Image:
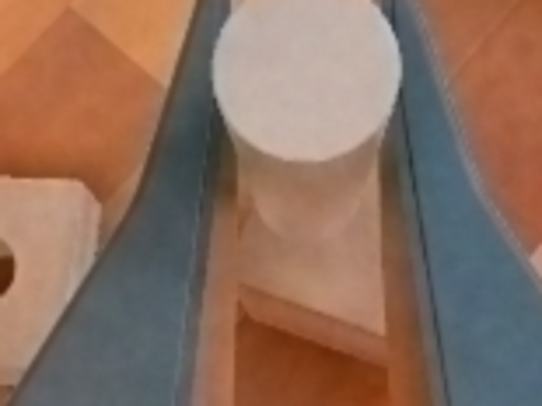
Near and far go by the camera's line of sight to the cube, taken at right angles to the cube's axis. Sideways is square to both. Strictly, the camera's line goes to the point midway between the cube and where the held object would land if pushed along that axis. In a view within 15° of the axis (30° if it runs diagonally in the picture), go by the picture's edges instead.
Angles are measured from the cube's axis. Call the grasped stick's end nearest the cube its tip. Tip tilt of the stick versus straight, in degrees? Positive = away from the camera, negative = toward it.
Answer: +10.7°
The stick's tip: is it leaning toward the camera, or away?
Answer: away
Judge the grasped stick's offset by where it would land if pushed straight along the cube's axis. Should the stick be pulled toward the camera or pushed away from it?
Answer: pulled
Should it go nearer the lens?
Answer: Yes
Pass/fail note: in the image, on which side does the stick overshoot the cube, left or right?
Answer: Left
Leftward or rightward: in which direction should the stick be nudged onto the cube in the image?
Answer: Rightward
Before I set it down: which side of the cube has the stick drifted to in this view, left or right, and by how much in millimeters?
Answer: Left, 4 millimeters
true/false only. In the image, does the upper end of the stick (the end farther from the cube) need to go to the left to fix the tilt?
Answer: true
